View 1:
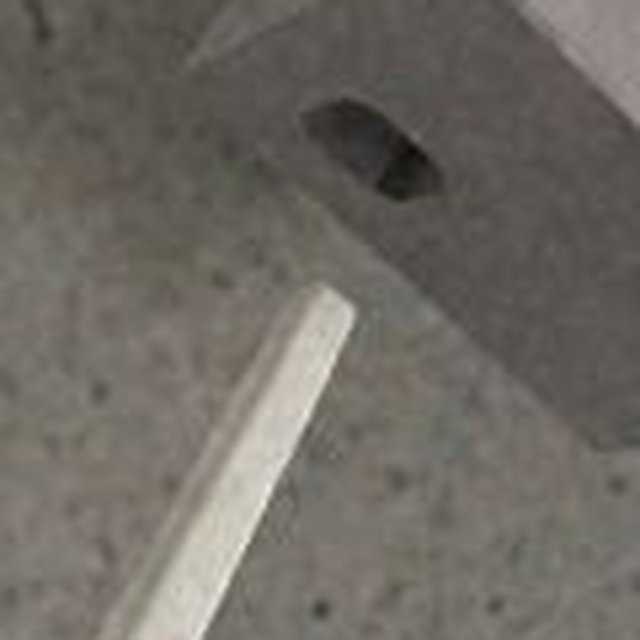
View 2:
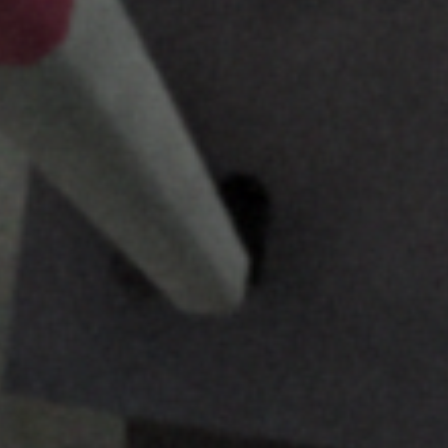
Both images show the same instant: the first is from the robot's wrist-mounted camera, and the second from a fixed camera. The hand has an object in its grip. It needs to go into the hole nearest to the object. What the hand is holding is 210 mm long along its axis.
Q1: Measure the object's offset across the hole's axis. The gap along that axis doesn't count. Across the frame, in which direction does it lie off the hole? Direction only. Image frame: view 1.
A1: right

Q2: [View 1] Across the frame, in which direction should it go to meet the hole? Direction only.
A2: left

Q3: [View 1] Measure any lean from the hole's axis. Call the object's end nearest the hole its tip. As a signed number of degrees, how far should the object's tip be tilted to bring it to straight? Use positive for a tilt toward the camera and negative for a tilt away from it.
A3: +16°

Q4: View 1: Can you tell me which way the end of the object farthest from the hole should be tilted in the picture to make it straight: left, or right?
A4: Left

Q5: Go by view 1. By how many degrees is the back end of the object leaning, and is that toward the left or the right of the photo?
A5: 4°, toward the right.

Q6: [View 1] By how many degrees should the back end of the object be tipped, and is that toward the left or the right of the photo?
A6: 4°, toward the left.

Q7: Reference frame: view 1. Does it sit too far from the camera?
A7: Yes.

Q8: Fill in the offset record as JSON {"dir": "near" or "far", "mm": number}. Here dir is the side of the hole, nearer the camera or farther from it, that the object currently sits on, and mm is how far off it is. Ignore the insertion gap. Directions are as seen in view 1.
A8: {"dir": "far", "mm": 3}
